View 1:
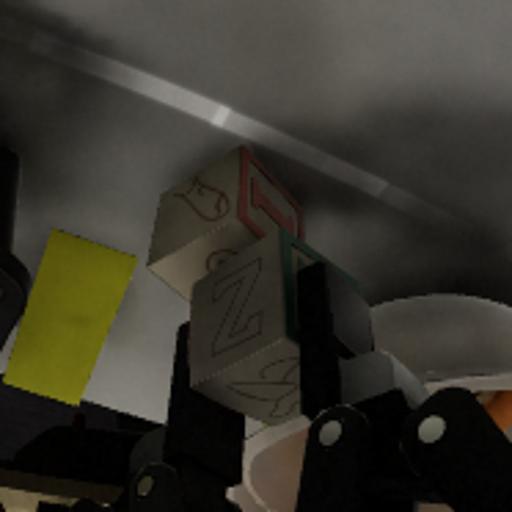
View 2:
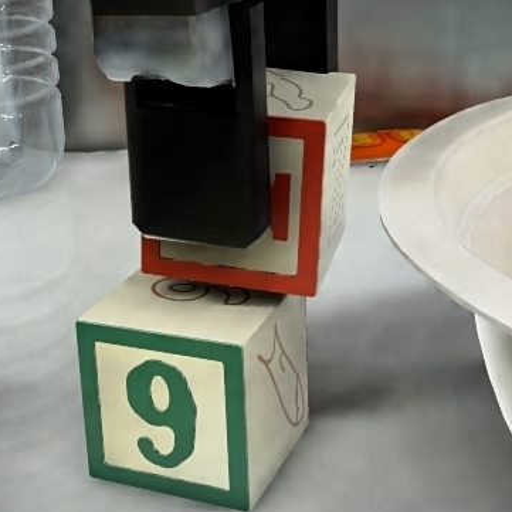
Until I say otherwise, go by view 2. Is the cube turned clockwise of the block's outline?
No.
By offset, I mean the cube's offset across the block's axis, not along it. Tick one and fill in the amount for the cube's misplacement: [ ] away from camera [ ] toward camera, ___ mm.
Away from camera, 8.7 mm
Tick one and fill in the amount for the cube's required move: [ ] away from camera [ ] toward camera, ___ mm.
Toward camera, 8.7 mm
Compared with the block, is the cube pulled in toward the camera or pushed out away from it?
Pushed out
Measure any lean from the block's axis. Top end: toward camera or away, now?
toward
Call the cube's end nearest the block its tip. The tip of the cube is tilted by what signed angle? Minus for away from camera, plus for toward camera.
-2°
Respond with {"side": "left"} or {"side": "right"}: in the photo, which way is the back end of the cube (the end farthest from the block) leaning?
{"side": "right"}
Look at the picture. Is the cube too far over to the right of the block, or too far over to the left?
right
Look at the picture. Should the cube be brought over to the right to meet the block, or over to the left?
left
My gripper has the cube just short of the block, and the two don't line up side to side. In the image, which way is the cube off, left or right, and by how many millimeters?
Right, 9.6 mm
